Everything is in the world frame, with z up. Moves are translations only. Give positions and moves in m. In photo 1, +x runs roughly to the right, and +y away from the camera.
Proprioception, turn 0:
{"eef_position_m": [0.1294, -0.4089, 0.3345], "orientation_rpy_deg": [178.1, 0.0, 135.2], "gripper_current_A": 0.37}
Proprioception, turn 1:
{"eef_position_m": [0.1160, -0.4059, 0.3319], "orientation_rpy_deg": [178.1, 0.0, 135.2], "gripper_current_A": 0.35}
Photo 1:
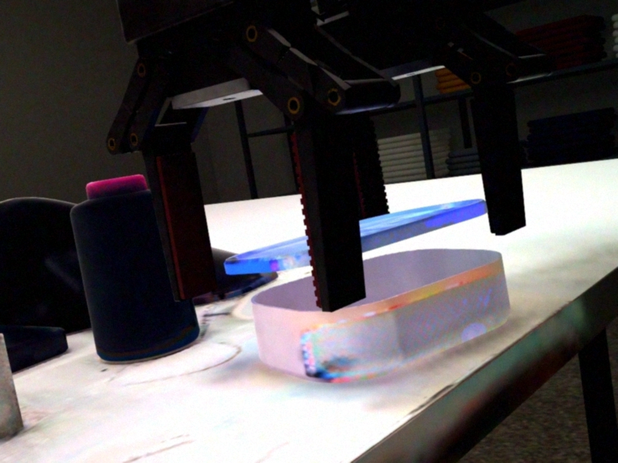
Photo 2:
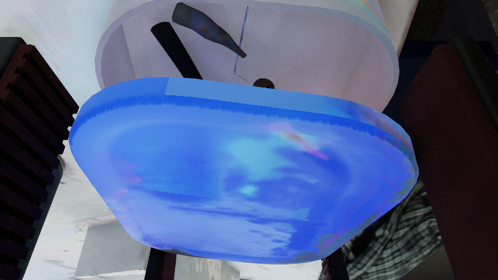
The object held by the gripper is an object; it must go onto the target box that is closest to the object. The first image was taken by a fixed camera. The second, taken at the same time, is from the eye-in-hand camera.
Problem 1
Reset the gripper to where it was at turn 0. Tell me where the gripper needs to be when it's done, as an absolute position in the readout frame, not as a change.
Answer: [0.1294, -0.4089, 0.3345]
